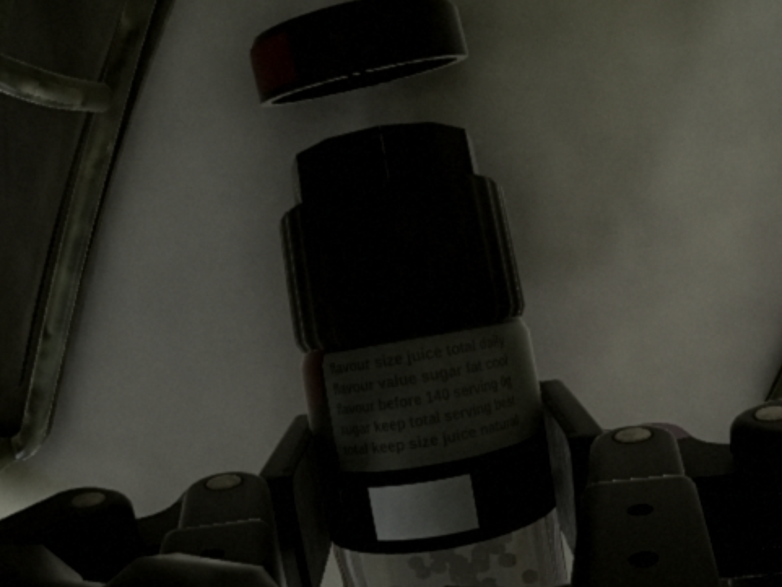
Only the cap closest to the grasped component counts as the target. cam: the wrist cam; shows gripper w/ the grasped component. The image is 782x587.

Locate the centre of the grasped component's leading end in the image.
[381, 155]
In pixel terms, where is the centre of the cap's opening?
[364, 81]
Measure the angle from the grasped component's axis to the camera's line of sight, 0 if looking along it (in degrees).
73
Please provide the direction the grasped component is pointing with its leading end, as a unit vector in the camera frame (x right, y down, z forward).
[-0.17, -0.96, 0.22]
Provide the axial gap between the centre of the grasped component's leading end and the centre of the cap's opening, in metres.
0.0148
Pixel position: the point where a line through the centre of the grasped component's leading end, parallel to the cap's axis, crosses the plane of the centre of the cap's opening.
[363, 80]
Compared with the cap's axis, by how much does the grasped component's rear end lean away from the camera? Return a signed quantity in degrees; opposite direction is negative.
-19
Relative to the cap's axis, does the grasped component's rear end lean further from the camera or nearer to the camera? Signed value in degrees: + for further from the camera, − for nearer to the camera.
-19
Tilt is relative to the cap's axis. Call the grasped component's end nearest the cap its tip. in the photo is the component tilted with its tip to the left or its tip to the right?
right
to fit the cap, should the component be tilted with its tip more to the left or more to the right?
left
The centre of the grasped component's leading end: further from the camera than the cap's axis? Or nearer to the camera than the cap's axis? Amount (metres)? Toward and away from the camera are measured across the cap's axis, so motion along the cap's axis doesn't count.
Hard to tell from this view: somewhere between 0.0130 m nearer and 0.0050 m further. I'd look again from closer, or from another side.
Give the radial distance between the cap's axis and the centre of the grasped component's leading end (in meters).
0.0006
